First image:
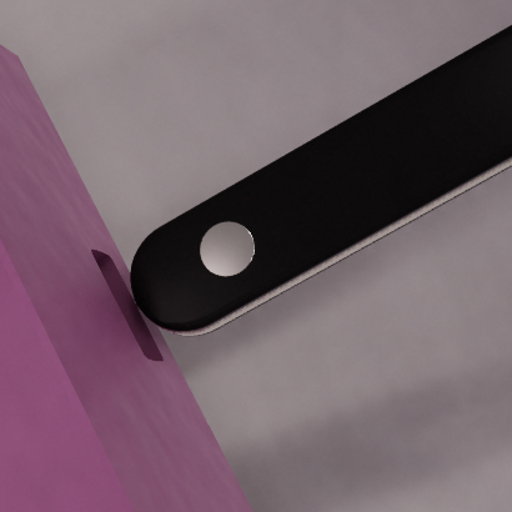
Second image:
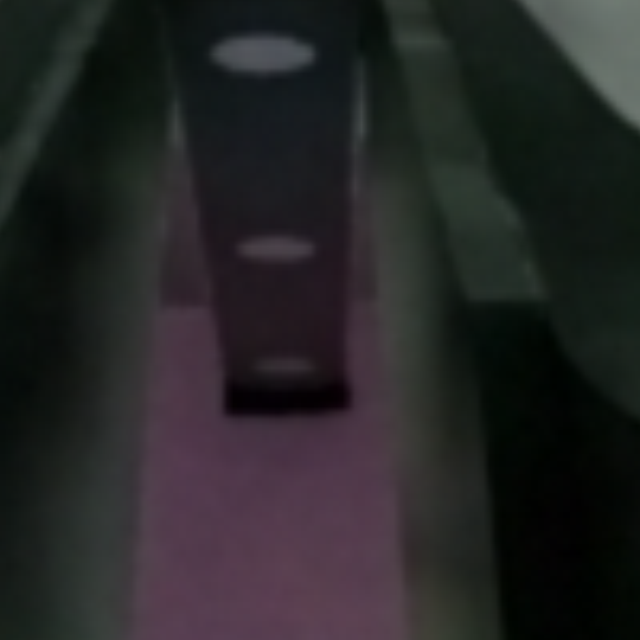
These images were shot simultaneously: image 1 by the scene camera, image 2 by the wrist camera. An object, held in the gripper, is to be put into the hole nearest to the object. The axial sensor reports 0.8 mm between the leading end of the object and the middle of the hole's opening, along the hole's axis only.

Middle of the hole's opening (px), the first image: (127, 305)
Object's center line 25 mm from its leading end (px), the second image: (282, 310)
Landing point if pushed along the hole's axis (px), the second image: (285, 366)
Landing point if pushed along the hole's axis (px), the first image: (133, 309)
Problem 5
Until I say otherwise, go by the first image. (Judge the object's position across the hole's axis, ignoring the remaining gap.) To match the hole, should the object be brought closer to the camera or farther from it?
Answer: Closer
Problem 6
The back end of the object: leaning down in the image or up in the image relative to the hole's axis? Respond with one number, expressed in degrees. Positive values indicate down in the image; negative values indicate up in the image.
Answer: +2
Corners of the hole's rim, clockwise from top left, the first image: (88, 247), (110, 255), (165, 362), (145, 359)
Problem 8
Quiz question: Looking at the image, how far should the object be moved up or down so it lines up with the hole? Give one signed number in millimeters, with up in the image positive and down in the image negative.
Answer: +0.8 mm
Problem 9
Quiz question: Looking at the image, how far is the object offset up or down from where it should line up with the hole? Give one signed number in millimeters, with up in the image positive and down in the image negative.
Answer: -0.8 mm
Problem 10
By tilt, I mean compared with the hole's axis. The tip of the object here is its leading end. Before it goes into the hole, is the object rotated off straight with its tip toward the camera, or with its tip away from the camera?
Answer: It's rotated with its tip toward the camera.
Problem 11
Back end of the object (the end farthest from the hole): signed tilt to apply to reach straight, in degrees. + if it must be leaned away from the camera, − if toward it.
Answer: -3°
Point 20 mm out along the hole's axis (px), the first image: (276, 216)
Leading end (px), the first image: (139, 305)
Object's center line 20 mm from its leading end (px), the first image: (290, 221)
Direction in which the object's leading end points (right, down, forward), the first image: [-0.85, 0.48, 0.23]
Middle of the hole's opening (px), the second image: (283, 381)
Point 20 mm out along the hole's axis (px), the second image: (278, 353)
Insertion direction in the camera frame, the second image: [0.00, 0.32, 0.95]
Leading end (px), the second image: (285, 364)
